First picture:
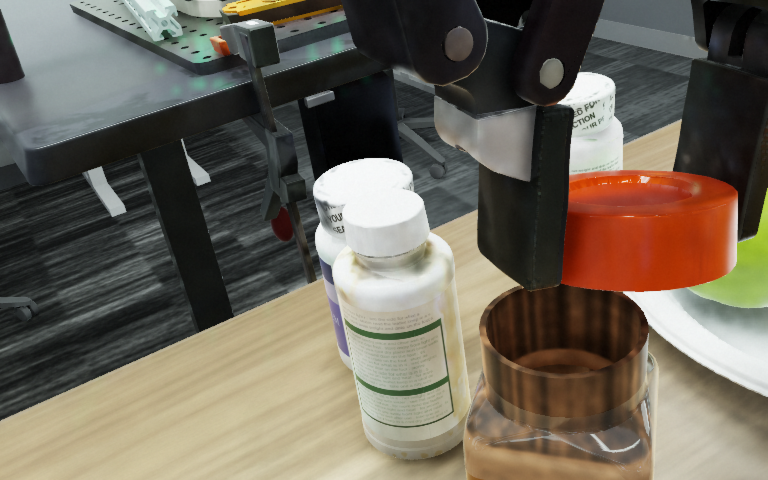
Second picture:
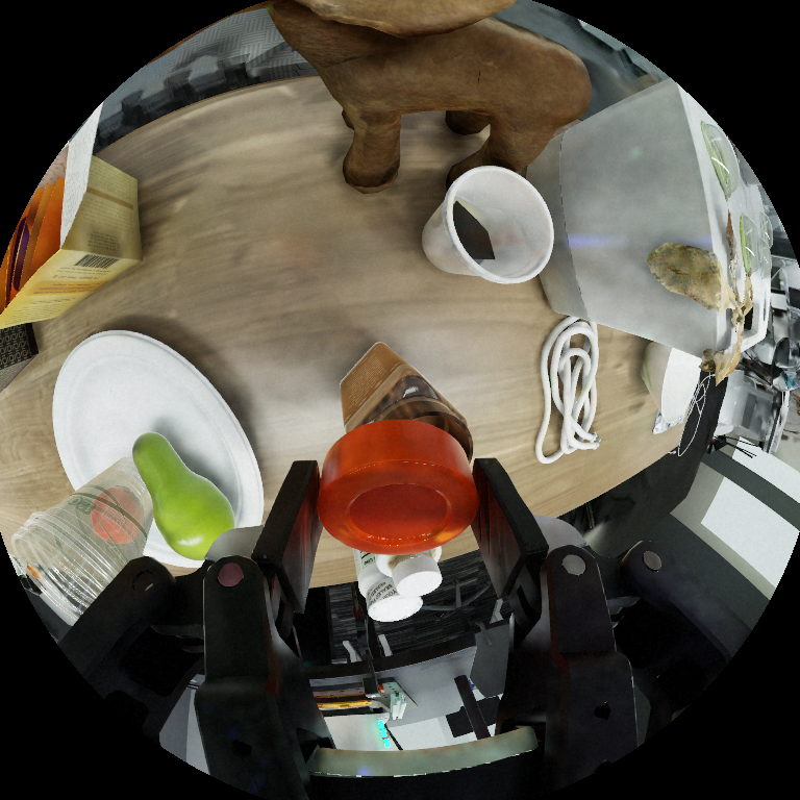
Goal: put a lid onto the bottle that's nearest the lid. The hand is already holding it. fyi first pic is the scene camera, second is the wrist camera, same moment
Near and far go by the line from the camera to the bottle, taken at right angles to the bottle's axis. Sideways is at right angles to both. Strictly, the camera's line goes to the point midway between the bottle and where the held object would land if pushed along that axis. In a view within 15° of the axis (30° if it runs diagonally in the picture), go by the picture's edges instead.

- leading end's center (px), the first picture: (624, 257)
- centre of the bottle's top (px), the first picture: (561, 323)
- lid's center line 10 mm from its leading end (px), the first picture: (625, 213)
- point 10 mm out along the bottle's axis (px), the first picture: (560, 287)
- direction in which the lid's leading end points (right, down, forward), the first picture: [0.08, 0.96, 0.28]
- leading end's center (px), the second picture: (396, 478)
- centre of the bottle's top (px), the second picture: (426, 459)
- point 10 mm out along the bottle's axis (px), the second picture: (436, 474)
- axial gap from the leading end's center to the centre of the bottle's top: 14.3 mm
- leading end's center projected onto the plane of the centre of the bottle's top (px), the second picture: (387, 454)
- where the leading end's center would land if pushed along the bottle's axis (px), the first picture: (623, 309)
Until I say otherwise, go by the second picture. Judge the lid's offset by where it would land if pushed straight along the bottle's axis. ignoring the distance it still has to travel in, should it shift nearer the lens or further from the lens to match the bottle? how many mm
further from the lens, 9.2 mm
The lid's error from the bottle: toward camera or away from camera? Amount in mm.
Toward camera, 9.2 mm.
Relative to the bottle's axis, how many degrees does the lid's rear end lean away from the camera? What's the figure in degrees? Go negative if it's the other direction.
7
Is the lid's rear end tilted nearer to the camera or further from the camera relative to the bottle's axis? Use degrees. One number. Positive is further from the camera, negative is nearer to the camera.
7
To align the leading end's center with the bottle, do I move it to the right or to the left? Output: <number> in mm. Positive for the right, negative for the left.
11.8
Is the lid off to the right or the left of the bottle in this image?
The left
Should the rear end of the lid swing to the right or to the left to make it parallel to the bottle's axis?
right
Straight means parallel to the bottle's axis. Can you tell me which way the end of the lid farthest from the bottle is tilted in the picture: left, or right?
Left
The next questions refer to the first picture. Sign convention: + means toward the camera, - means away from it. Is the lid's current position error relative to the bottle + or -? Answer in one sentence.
The error is -.
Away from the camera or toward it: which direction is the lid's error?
Away from the camera.
